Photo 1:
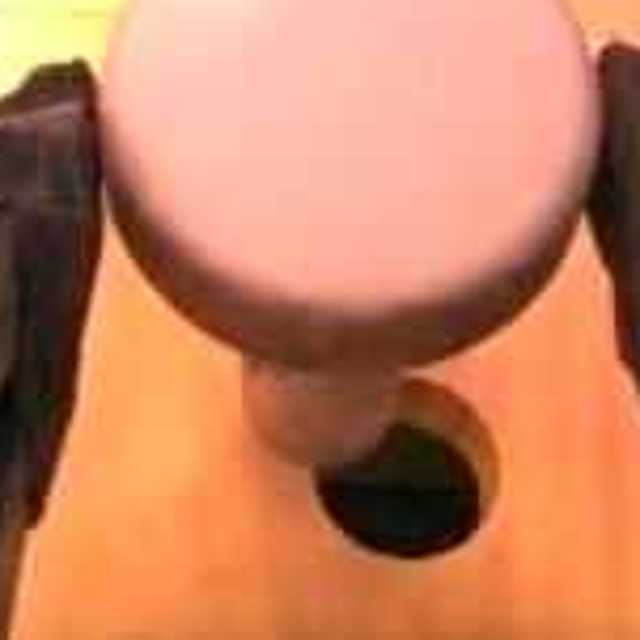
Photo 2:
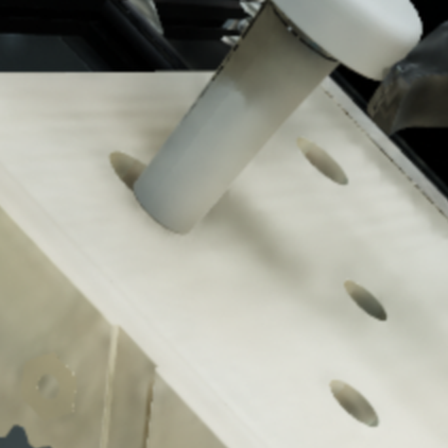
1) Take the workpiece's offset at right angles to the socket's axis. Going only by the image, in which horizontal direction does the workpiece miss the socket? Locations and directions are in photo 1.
Leftward
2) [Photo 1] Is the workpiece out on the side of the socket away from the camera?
Yes
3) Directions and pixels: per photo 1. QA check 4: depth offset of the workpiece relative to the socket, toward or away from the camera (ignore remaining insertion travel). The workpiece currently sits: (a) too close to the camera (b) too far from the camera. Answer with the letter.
b
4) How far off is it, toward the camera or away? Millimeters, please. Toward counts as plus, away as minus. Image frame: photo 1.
-4 mm
